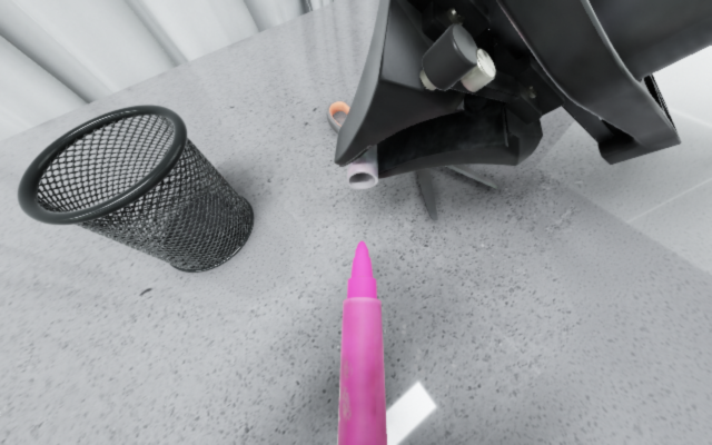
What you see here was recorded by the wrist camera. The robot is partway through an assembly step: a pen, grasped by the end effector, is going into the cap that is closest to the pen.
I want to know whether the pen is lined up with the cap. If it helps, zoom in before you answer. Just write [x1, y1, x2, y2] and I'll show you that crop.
[280, 160, 440, 320]
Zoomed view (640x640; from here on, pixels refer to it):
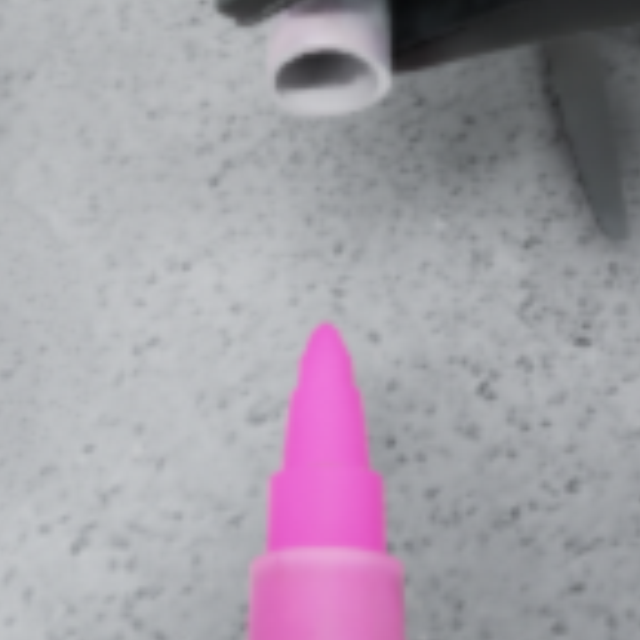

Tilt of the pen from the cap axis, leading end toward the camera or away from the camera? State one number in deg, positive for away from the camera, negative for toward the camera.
+2

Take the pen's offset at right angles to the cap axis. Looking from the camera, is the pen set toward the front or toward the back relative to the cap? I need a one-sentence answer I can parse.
It is set toward the back.
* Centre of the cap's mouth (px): [326, 82]
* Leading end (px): [325, 324]
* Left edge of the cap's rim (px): [274, 83]
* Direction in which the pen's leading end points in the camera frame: [0.01, -0.88, 0.47]
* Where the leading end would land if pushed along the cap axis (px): [324, 98]
